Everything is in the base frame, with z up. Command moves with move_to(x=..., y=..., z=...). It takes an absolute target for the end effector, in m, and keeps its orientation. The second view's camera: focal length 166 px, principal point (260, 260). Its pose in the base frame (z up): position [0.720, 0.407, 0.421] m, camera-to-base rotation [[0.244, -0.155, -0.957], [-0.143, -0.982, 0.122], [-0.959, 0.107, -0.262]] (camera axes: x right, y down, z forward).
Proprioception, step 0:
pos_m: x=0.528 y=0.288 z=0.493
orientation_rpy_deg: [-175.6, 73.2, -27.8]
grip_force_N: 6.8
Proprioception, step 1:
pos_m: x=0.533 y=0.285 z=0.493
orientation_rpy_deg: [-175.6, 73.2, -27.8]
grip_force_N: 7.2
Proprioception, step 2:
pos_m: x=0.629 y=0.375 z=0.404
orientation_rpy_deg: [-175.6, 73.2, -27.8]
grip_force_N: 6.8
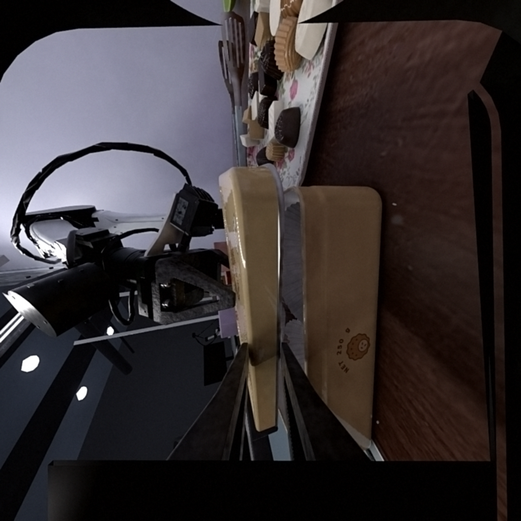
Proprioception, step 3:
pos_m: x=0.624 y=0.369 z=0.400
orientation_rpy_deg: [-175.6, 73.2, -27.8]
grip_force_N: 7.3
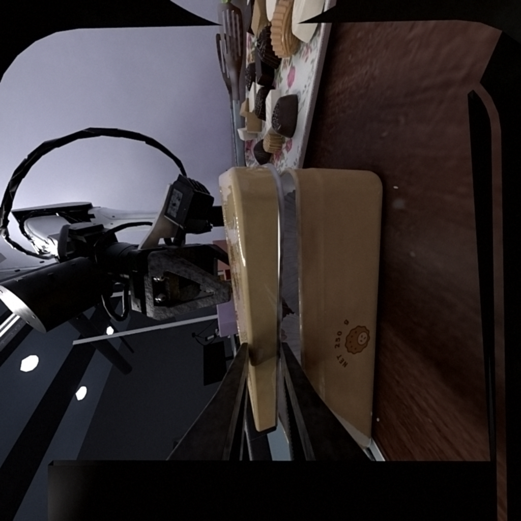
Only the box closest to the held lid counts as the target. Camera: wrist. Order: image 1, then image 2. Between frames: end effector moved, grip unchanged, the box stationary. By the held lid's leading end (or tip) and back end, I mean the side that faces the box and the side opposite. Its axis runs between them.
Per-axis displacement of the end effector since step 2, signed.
x=-0.005 y=-0.006 z=-0.004
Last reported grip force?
7.3 N
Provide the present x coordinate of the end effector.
0.624
